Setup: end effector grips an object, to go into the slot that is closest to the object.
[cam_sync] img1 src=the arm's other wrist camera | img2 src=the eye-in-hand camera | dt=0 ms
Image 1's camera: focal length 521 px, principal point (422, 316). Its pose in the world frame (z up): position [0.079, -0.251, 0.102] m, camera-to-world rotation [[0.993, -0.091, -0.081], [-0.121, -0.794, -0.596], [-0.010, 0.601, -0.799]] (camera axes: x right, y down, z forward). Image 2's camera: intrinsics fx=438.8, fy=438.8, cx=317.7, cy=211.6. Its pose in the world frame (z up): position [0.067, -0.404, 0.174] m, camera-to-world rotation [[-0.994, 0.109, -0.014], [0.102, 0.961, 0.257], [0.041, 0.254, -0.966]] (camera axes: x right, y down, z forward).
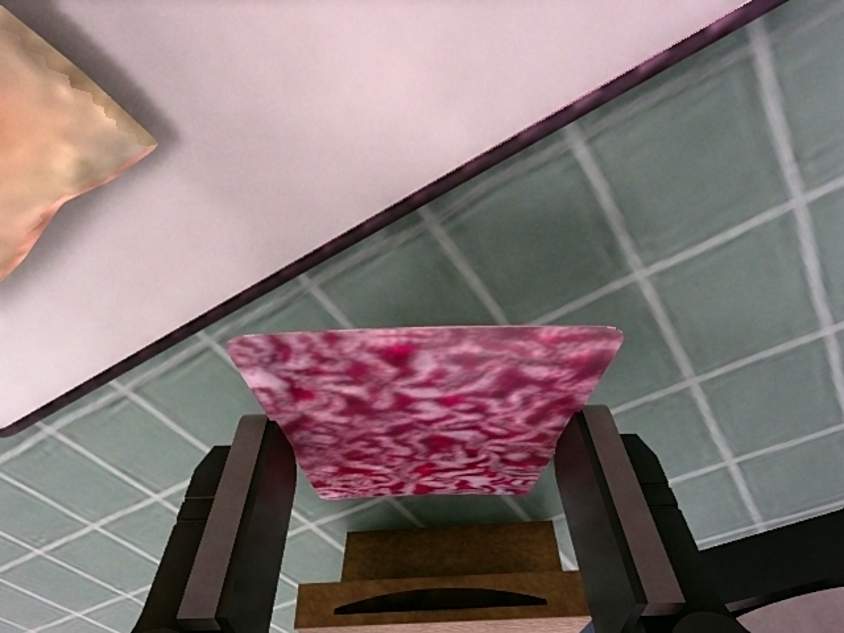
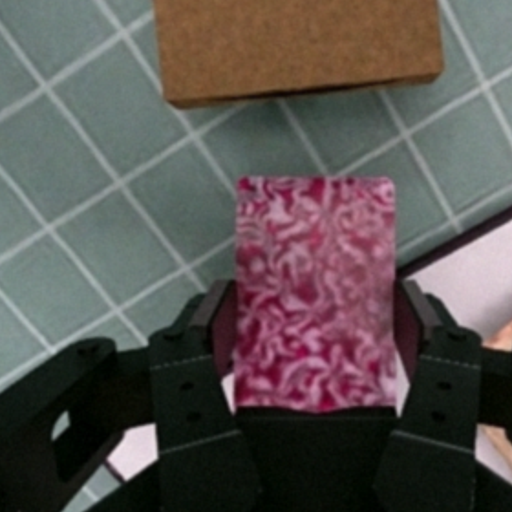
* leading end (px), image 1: (425, 495)
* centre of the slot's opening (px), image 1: (438, 598)
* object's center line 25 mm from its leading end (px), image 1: (425, 467)
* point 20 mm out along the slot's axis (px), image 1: (431, 585)
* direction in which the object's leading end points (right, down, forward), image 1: [0.00, 0.55, 0.83]
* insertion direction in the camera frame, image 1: [0.12, 0.60, 0.79]
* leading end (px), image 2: (315, 176)
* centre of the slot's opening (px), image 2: (306, 92)
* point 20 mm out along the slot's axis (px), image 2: (313, 155)
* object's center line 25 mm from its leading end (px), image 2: (315, 246)
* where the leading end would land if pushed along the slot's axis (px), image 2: (308, 108)
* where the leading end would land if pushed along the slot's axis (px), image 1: (434, 521)

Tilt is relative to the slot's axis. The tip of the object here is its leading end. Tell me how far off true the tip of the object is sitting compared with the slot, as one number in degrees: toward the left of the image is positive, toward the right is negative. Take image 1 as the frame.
6.5°

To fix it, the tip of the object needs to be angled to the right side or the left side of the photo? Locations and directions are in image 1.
It needs to be angled to the right side.

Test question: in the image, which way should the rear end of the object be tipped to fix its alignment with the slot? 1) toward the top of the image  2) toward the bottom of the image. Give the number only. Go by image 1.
1

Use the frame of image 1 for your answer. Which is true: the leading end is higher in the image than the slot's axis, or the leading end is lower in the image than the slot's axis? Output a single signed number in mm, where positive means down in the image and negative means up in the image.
-21.4

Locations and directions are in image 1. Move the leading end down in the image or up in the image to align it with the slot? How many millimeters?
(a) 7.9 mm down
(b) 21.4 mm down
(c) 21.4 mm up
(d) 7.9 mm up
b

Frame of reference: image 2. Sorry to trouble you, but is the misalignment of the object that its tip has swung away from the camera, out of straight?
Yes

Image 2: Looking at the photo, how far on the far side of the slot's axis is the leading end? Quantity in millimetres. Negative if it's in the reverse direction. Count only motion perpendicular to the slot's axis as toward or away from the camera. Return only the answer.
21.4

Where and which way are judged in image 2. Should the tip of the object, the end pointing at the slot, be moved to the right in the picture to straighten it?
No
